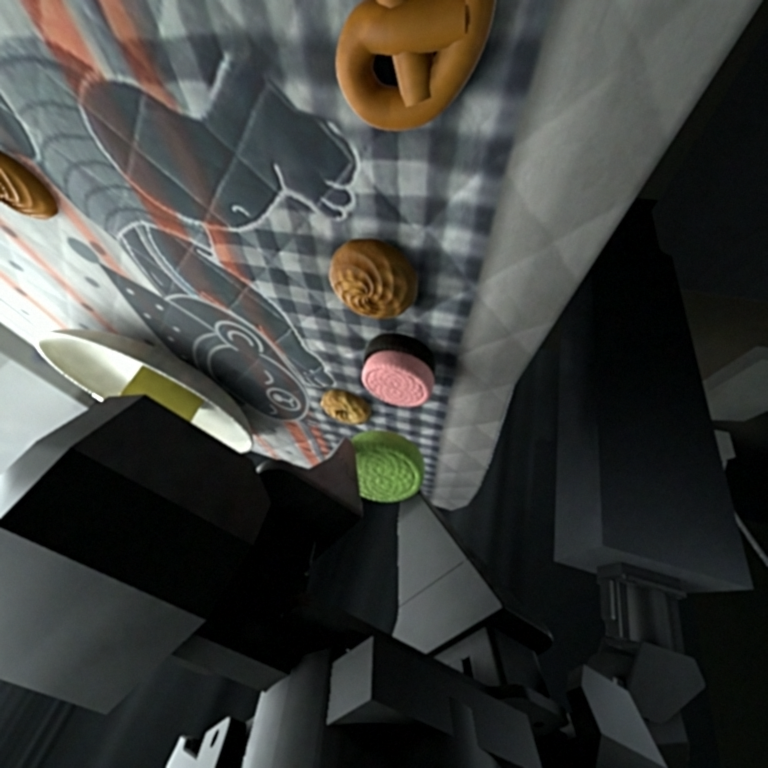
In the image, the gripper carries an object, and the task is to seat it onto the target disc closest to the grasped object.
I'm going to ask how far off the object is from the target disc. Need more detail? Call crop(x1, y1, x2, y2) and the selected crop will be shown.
crop(330, 330, 510, 510)
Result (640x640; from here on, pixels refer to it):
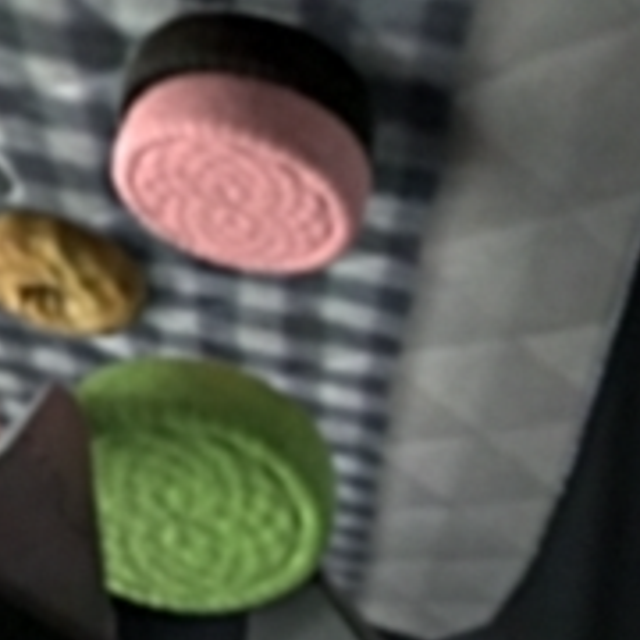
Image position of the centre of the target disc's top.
(232, 207)
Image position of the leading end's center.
(190, 462)
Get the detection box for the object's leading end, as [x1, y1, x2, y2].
[47, 352, 336, 559]
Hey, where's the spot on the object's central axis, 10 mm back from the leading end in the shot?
(178, 518)
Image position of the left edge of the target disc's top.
(113, 168)
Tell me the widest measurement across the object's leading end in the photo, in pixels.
292 px
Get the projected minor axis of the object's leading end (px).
200 px
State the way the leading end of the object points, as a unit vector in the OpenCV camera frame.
[0.15, -0.56, 0.81]
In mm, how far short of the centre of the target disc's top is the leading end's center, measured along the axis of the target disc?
38 mm
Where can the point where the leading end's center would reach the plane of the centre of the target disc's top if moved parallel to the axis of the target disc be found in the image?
(261, 239)
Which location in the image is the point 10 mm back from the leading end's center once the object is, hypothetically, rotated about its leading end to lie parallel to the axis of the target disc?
(169, 529)
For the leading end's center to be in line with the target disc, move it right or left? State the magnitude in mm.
left, 6 mm
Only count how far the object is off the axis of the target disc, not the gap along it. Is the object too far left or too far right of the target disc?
right
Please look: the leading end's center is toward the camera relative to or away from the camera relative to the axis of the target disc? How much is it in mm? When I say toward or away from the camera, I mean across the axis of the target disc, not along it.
away, 6 mm
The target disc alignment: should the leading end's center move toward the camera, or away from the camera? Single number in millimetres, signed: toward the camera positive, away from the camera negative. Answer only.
6
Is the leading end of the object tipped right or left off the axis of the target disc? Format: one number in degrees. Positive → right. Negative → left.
-4
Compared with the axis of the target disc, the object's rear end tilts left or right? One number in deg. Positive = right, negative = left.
4
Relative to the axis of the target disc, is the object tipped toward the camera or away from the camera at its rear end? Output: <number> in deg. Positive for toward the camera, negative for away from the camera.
23
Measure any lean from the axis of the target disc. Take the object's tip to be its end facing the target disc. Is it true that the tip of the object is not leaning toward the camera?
Yes
